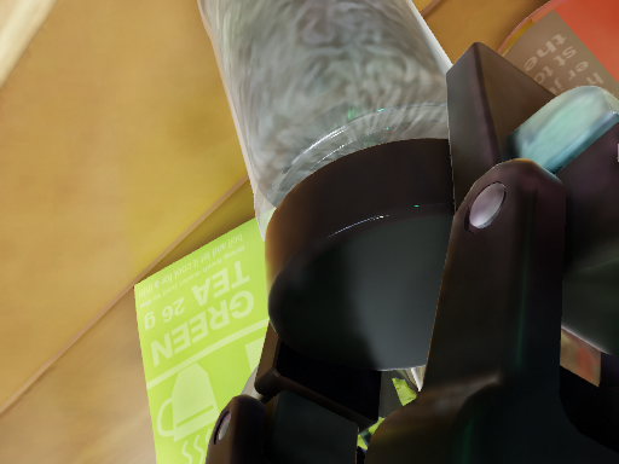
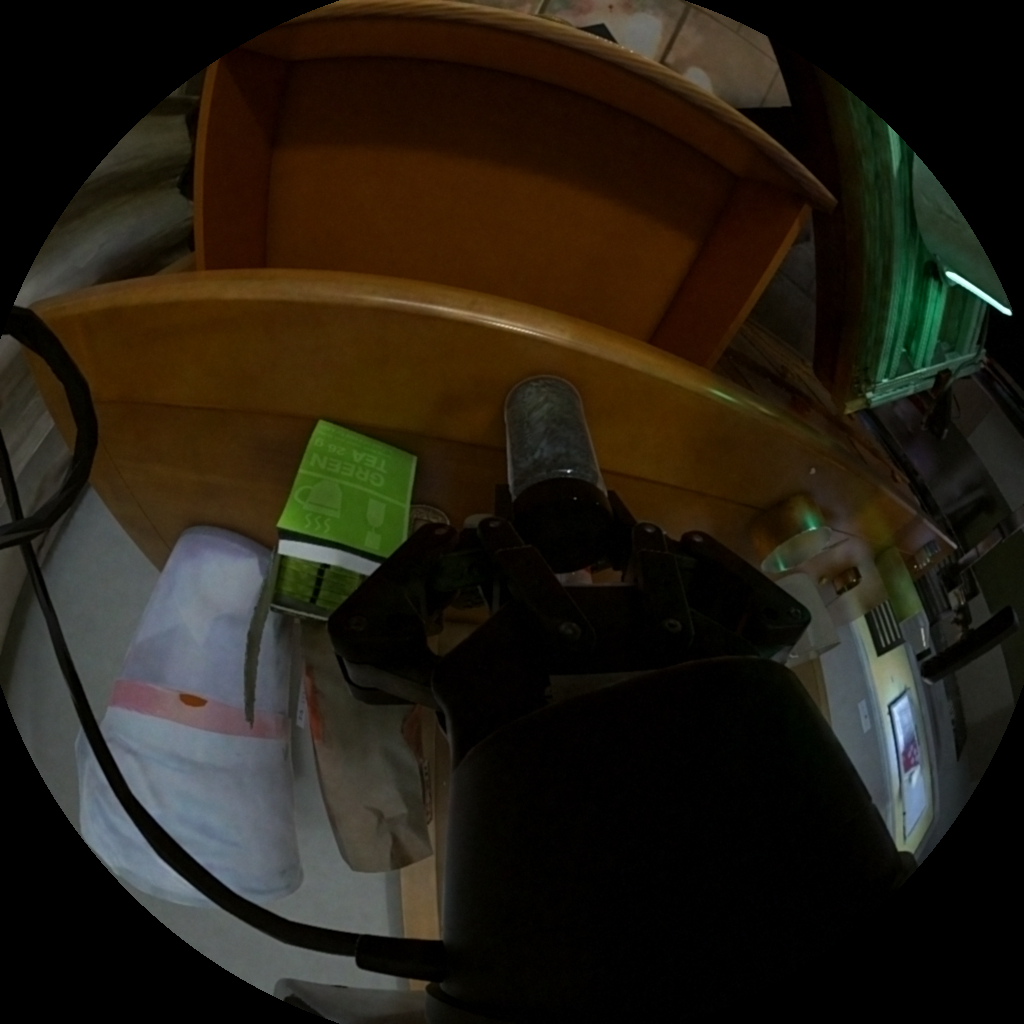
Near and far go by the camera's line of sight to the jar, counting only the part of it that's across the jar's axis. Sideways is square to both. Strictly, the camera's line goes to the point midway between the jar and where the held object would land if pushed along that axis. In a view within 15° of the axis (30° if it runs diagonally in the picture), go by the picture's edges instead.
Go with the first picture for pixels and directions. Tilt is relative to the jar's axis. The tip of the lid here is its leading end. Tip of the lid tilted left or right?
Right

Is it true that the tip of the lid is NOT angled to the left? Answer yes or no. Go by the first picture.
yes

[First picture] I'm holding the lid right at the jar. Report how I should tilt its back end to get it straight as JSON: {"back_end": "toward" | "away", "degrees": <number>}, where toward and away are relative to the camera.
{"back_end": "away", "degrees": 8}
